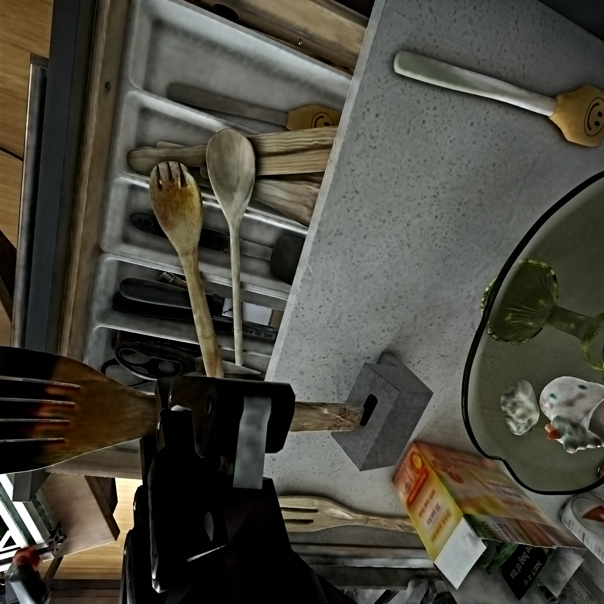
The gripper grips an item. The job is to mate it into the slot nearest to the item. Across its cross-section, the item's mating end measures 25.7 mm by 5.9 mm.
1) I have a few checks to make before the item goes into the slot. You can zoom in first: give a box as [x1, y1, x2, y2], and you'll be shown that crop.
[280, 350, 400, 470]
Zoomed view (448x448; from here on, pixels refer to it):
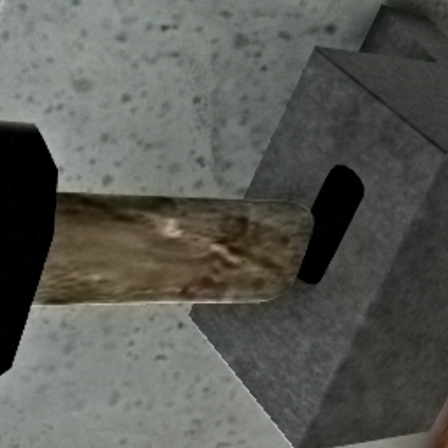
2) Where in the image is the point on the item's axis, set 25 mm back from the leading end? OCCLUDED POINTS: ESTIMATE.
[229, 250]
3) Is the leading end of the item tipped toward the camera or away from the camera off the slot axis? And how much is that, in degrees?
0 deg
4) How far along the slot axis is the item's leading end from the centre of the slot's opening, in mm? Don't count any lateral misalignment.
2 mm
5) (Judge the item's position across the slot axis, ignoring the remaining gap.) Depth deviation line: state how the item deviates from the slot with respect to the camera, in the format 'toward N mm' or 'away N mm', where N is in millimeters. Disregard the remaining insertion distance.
away 6 mm
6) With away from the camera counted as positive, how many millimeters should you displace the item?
-6 mm
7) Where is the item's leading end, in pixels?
[301, 251]
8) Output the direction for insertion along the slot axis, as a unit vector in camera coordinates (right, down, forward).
[0.79, 0.21, 0.58]
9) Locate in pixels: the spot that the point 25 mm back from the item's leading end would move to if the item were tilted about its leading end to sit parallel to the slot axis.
[228, 252]
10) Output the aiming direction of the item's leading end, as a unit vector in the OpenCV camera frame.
[0.78, 0.22, 0.58]
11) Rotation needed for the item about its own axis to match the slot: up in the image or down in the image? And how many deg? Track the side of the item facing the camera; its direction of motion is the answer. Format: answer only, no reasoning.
Down, 7 deg
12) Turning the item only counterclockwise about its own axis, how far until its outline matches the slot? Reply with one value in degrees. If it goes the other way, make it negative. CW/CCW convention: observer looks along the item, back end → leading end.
-7
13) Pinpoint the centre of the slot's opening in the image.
[325, 225]
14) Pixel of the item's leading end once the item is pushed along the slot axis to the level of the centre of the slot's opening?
[307, 250]
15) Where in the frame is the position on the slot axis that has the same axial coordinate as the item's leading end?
[319, 224]
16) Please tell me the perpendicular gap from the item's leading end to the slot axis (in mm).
9 mm
